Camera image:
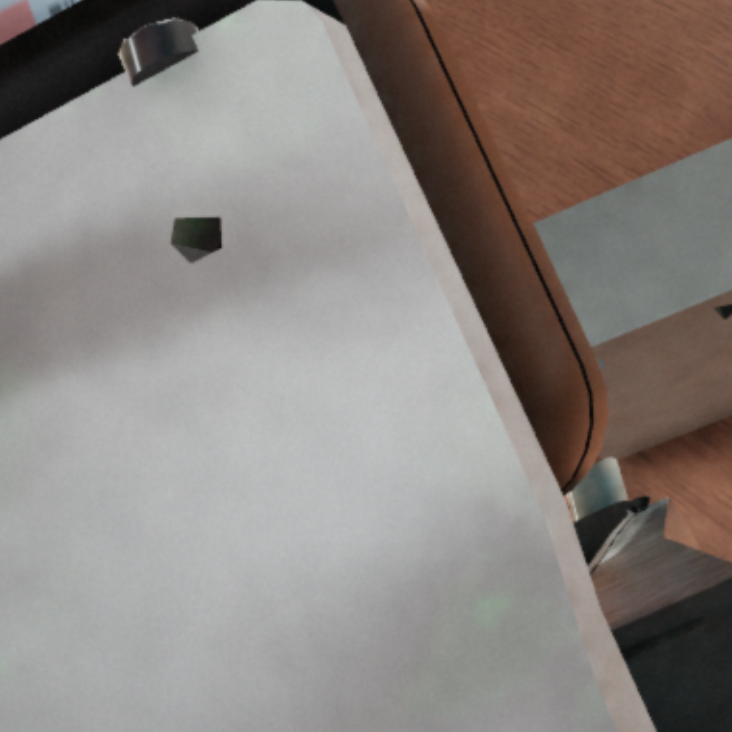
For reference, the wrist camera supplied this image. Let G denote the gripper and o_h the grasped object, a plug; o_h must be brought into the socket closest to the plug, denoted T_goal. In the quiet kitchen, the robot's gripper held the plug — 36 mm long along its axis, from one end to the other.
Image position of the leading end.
(589, 469)

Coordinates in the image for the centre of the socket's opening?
(566, 375)

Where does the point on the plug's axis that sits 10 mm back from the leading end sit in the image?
(606, 532)

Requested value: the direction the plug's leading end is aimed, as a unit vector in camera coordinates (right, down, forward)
[-0.25, -0.72, 0.65]

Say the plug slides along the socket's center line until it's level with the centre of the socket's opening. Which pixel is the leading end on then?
(562, 370)

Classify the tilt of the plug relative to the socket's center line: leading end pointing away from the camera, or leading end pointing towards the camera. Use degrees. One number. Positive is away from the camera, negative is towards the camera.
13

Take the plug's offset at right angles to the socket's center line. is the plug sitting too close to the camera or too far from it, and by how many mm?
too close to the camera, 2 mm

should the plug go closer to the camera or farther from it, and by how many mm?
farther from the camera, 2 mm
